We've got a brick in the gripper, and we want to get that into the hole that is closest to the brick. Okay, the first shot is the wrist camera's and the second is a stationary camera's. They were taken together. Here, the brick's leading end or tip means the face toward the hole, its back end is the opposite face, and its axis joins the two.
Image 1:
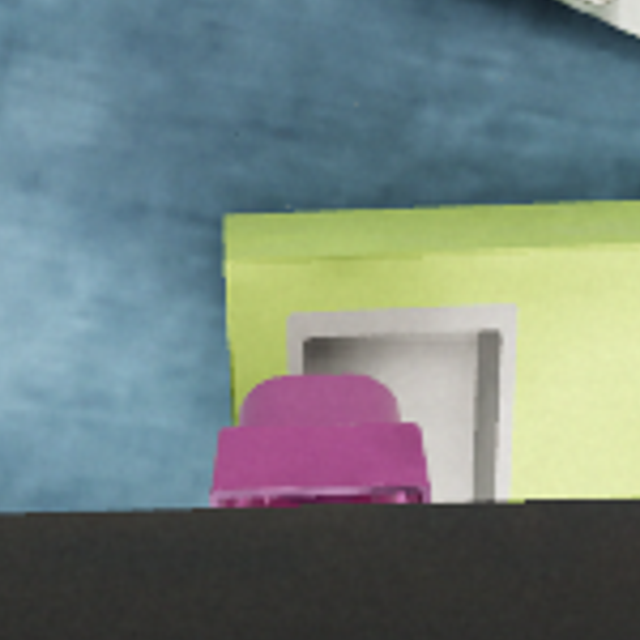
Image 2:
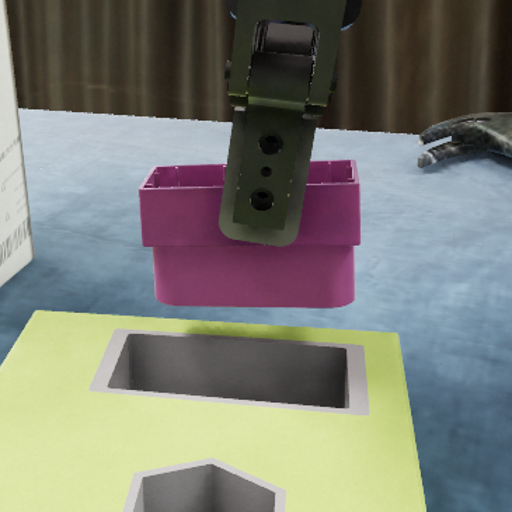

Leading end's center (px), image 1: (322, 520)
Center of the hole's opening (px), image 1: (401, 494)
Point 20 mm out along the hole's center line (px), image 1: (416, 550)
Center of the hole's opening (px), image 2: (228, 367)
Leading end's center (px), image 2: (253, 291)
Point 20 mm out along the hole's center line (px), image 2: (228, 307)
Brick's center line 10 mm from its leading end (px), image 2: (251, 261)
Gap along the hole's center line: 18.1 mm
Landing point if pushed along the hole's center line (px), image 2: (253, 344)
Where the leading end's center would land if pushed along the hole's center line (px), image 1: (315, 471)

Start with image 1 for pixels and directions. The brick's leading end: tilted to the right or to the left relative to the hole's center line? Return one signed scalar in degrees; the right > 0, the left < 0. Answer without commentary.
4

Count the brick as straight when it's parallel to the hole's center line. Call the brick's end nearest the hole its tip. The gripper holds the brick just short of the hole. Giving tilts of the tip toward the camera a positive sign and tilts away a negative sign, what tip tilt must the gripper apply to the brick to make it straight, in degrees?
-2°

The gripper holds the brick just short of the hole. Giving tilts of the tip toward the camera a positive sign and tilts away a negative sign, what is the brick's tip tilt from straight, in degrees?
+2°

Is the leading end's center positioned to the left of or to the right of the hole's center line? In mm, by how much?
15.5 mm left

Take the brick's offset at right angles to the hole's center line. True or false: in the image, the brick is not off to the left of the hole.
False

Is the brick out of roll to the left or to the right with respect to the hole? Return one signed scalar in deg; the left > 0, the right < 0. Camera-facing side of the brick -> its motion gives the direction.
0

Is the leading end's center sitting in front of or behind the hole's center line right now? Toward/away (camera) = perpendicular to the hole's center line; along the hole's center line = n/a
In front

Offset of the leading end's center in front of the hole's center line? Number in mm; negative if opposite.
9.0
